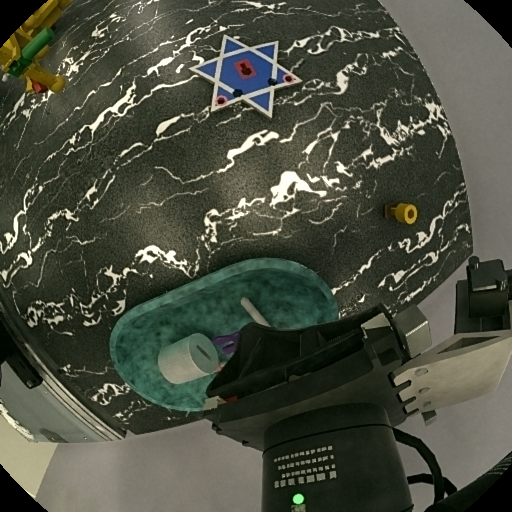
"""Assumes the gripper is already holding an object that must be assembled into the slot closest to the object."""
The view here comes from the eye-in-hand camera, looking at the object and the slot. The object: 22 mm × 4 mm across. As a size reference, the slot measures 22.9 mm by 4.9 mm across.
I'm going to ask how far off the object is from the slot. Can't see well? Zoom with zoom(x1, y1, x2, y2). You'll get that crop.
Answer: zoom(180, 310, 280, 410)
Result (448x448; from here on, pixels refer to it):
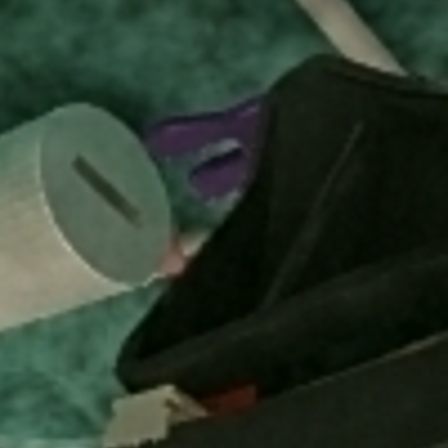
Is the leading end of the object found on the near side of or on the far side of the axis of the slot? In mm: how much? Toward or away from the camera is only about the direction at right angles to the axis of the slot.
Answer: 6.7 mm to the near side
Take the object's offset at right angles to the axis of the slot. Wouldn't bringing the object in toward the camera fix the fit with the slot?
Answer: No
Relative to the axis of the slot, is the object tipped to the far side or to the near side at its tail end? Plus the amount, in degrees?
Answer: 2° to the far side
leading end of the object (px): [173, 167]
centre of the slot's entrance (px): [109, 193]
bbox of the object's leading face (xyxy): [139, 129, 206, 204]
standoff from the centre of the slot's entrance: 22.6 mm
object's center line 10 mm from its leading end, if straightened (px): [213, 151]
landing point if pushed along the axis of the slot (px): [92, 201]
